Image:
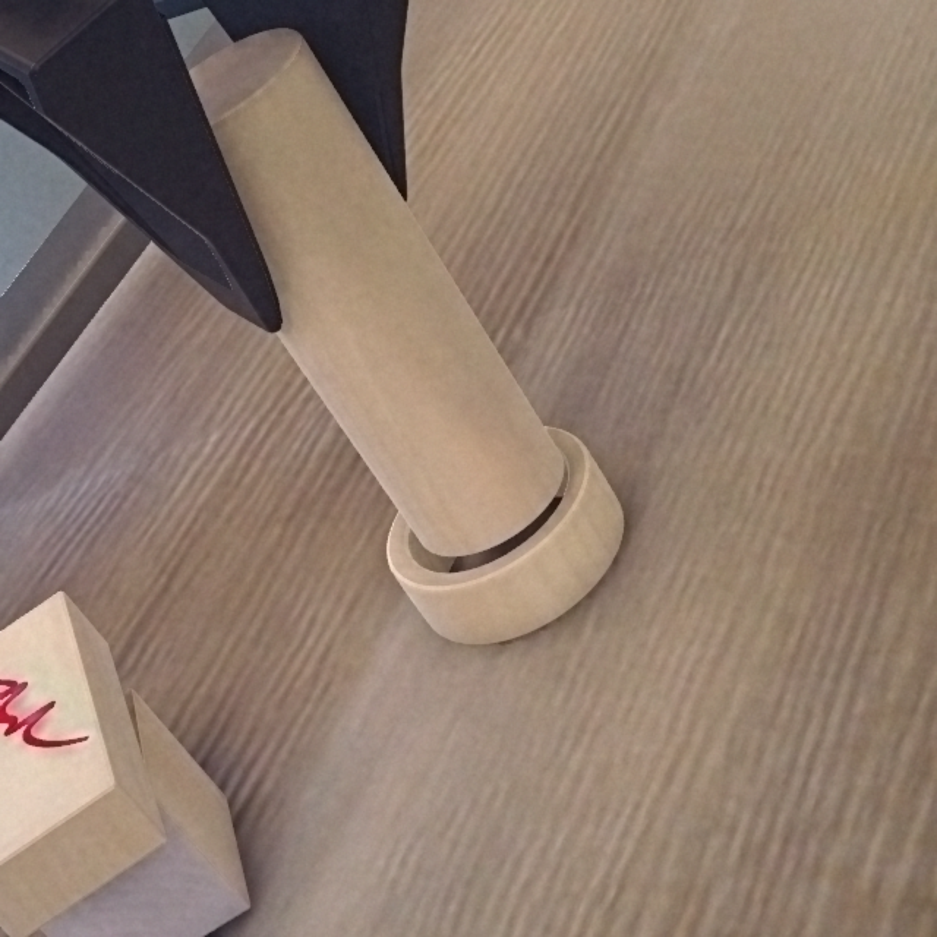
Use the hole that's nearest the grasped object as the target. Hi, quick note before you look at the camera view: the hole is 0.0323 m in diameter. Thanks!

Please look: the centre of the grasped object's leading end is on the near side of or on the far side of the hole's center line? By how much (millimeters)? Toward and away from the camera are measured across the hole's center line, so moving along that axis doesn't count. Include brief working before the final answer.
Bottom at [490, 497], hole at [484, 503]
Gap along the axis ≈ 1.8 mm
Pushed straight in, it lands at [495, 504]
Its miss has a component of 6.1 px to the near side
Scale that way ≈ 3.0 px/mm
Offset = 6.1 / 3.0 = 2.0 mm
Final answer: 2.0 mm to the near side
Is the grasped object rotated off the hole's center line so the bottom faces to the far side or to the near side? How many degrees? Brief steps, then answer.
Bottom at [490, 497]
50 mm back along its center line: [351, 285]
If it were straight, that would be at [352, 287]
The difference has a component of 2.5 px to the far side
At about 2.57 px/mm, that's 2.5 / 2.57 = 1.0 mm
Its top leans asin(1.0 / 50) = 1° that way, so its bottom points to the near side
Final answer: 1° to the near side
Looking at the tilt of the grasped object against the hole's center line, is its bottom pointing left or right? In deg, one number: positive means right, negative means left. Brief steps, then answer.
Bottom at [490, 497]
50 mm back along its center line: [351, 285]
If it were straight, that would be at [352, 287]
The difference has a component of 0.1 px right
At about 5.97 px/mm, that's 0.1 / 5.97 = 0.0 mm
Its top leans asin(0.0 / 50) = 0° that way
Final answer: 0
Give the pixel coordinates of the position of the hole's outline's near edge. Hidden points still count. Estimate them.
[513, 547]
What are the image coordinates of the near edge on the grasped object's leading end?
[515, 535]
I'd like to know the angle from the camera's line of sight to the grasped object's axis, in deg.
58
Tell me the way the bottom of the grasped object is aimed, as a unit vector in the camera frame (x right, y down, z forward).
[0.47, 0.72, 0.51]
